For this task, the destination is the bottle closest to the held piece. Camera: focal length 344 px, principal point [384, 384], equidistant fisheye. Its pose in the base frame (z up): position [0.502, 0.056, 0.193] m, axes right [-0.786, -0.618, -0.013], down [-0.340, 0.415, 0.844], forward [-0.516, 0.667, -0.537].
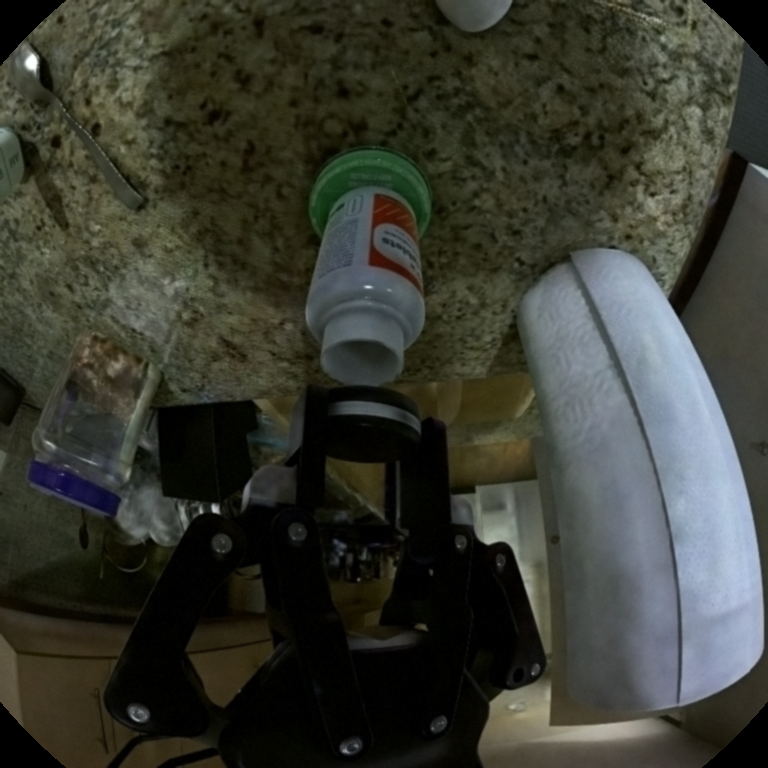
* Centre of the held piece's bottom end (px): [365, 410]
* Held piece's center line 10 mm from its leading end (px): [363, 436]
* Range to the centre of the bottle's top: 13.0 cm
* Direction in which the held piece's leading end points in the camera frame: [0.04, -0.87, 0.48]
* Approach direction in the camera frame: [0.01, -0.84, 0.54]
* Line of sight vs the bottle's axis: 54.6°
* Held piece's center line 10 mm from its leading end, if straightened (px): [363, 436]
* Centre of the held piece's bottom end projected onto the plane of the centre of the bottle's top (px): [366, 371]
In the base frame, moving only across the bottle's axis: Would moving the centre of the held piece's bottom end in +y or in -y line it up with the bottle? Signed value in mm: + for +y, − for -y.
-2
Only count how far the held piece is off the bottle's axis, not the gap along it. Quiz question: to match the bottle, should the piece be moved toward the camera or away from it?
Toward it
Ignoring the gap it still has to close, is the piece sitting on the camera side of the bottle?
No
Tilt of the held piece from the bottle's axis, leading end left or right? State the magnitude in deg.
Right, 1.5°
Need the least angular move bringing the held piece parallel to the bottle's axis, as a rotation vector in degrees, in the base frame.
[4, 1, 0]
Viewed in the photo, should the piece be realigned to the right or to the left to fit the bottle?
Left
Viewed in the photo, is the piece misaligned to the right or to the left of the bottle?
Right
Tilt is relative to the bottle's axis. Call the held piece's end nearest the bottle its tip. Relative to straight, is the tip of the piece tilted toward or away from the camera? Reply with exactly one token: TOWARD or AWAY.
TOWARD
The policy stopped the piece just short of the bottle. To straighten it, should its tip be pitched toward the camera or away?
Its tip should be pitched away from the camera.
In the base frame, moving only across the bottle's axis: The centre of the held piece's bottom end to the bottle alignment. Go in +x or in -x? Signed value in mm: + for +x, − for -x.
4
